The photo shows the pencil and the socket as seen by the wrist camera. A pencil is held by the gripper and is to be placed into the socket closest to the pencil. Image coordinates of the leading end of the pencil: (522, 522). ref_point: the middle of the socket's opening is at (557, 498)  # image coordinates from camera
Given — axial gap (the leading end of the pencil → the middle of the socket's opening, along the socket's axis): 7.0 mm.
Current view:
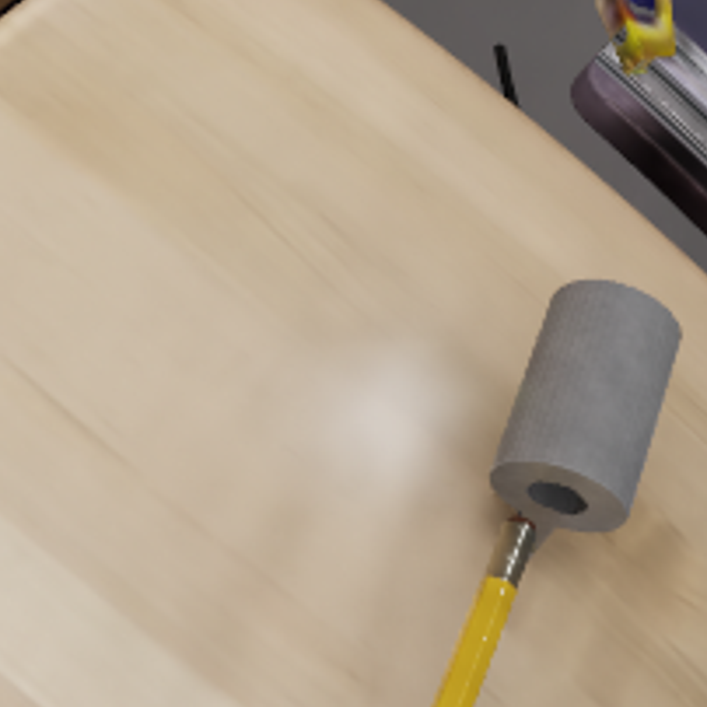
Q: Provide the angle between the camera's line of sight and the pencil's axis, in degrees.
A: 63°

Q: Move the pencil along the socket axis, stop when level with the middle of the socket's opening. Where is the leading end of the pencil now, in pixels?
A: (533, 492)

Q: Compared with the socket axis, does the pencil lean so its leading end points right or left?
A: Right

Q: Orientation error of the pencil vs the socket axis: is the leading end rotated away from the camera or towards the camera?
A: Away

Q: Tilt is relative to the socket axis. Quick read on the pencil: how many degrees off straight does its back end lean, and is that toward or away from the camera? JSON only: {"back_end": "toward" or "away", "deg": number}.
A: {"back_end": "toward", "deg": 5}

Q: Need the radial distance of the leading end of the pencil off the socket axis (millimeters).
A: 5 mm
